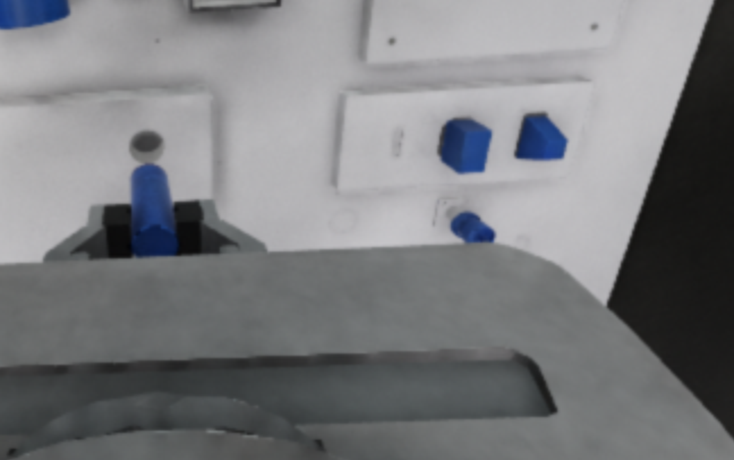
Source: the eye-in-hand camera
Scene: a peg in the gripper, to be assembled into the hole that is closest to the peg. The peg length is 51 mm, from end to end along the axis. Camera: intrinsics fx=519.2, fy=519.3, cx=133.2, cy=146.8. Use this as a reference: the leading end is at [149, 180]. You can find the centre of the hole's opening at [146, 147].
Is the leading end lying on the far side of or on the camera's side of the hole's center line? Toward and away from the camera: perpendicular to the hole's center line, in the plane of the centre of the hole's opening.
far side
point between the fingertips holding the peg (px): [152, 217]
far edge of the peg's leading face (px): [150, 197]
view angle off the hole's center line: 23°
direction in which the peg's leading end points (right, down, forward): [-0.01, -0.37, 0.93]

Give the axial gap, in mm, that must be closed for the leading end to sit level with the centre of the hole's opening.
Unclear from this far: roughly 9 to 35 mm. A closer look would settle it.
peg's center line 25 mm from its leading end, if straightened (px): [151, 209]
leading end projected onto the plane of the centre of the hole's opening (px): [146, 151]
